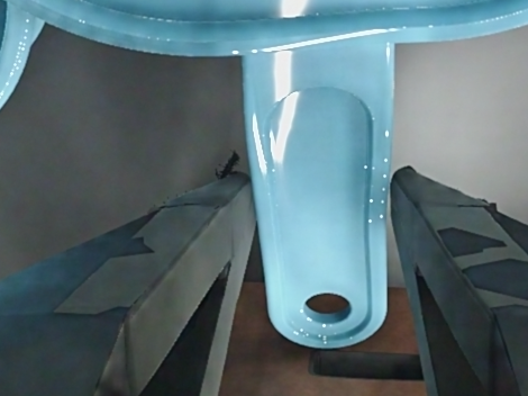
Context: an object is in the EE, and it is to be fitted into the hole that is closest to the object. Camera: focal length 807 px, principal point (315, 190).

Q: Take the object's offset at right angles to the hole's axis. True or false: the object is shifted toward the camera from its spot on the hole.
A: False
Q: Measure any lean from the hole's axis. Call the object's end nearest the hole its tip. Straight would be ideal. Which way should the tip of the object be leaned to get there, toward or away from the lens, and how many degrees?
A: Toward the lens, 8°
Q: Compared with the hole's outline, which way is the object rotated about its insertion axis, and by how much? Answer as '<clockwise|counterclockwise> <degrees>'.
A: counterclockwise 4
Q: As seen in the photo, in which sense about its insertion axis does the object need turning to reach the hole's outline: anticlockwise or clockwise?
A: clockwise
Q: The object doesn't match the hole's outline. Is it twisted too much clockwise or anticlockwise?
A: anticlockwise
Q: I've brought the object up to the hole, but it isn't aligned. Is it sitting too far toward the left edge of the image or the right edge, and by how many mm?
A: The left edge, 11 mm
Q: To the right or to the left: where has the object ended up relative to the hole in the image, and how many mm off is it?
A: To the left, 11 mm
